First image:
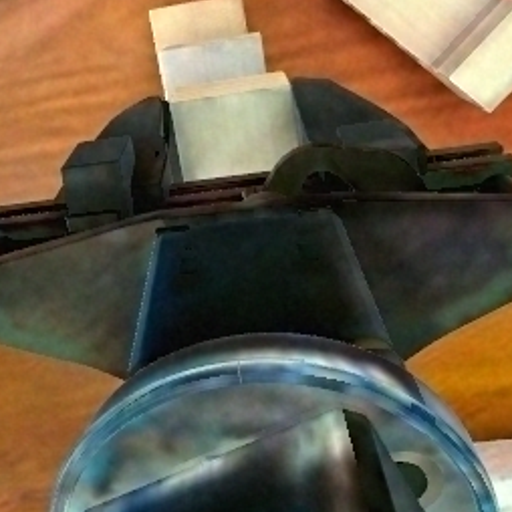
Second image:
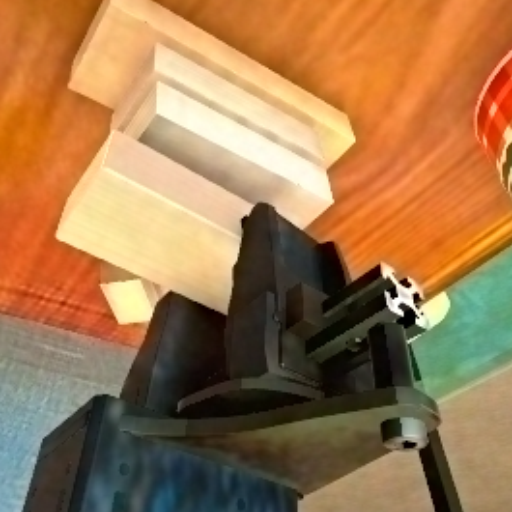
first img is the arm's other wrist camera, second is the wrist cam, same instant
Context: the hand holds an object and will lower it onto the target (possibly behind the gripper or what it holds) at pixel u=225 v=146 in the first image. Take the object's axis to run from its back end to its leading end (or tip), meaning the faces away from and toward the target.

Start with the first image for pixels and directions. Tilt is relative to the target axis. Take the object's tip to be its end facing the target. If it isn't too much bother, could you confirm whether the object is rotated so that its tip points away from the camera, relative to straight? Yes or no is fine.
No
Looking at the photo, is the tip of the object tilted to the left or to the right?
To the left.
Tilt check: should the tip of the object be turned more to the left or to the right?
right
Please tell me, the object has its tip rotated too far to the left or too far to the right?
Too far to the left.
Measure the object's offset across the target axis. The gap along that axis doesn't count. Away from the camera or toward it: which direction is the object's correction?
Toward the camera.
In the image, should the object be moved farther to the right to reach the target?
No
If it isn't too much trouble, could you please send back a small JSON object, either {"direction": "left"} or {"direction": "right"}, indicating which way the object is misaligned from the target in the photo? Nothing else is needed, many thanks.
{"direction": "right"}
